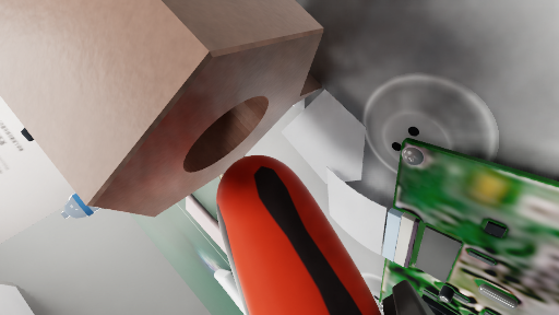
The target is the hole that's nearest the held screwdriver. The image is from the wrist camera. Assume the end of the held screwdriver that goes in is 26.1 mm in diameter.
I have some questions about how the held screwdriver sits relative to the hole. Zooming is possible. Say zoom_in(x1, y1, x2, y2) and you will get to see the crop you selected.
zoom_in(60, 5, 370, 315)
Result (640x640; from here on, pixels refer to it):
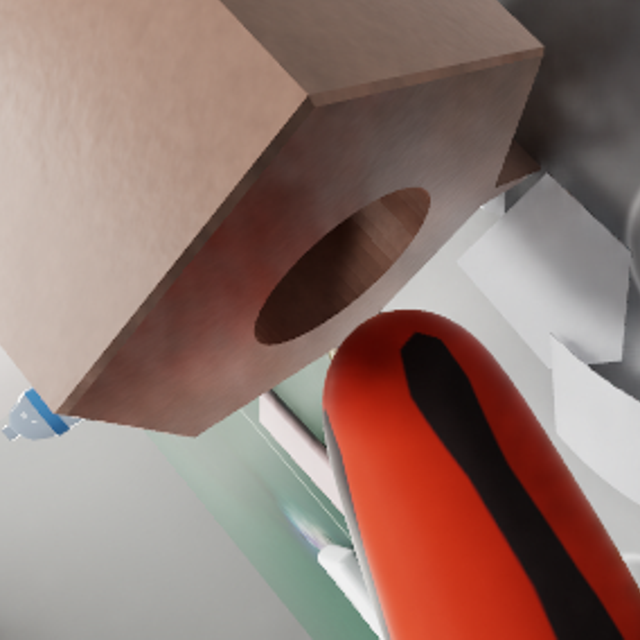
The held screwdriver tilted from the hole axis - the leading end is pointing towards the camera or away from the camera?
away
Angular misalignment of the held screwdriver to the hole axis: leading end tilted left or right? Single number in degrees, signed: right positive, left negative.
13.0
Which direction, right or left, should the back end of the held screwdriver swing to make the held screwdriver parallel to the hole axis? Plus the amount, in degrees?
right, 13.0°
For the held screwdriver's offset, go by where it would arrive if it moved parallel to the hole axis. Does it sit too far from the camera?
Yes.
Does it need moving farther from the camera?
No.
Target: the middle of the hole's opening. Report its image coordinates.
(348, 269)
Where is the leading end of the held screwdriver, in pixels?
(383, 336)
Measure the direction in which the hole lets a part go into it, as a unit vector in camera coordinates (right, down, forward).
[-0.67, -0.73, 0.12]
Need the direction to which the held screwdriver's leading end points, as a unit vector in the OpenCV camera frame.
[-0.41, -0.71, 0.56]
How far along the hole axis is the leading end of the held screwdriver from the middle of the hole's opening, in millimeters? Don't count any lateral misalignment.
6.4 mm
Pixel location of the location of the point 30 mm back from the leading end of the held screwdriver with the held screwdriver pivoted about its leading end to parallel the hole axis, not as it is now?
(526, 496)
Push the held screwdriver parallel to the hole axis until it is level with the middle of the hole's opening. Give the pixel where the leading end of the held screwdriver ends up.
(354, 304)
